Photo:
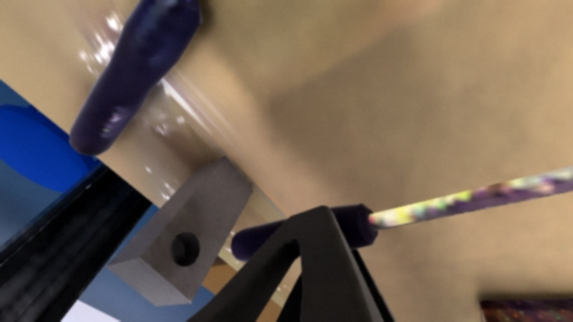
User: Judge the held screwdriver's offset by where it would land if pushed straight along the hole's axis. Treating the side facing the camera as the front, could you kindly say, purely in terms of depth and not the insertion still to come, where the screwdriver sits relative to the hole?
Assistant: Behind it
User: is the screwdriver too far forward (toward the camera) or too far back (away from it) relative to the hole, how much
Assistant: too far back, 2.9 mm
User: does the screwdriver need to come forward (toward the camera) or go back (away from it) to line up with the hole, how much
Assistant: forward, 2.9 mm
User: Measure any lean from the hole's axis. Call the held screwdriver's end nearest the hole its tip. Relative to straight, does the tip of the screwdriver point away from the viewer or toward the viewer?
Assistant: away
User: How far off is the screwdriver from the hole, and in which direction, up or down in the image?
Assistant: 4.2 mm down
